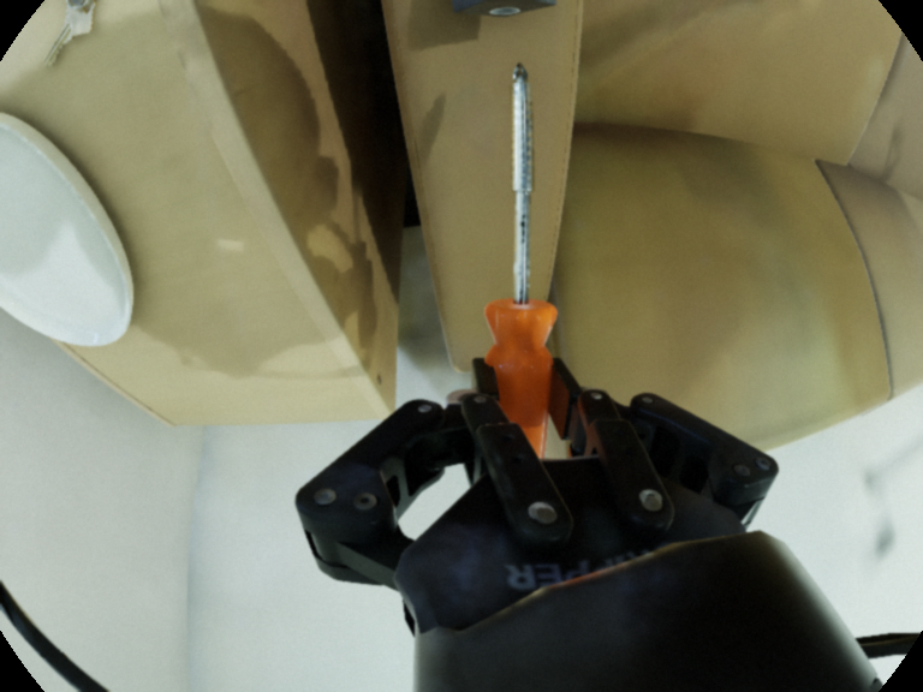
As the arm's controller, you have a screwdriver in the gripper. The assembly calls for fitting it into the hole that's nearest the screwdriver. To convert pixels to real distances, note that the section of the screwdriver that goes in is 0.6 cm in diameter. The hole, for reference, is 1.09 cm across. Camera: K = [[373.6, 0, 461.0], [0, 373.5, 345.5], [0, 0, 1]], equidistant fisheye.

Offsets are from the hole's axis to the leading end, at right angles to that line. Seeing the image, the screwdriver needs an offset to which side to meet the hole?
The left
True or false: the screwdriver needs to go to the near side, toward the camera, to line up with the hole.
False
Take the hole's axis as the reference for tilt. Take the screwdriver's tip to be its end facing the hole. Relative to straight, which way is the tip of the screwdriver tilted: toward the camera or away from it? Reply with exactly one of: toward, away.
away
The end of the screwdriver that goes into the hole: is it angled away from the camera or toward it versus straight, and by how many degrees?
Away from the camera, 20°
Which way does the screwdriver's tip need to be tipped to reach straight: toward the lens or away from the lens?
Toward the lens, by 20°.
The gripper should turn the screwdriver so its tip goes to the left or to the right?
So the tip goes to the left.
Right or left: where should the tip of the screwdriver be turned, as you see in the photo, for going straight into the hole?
left
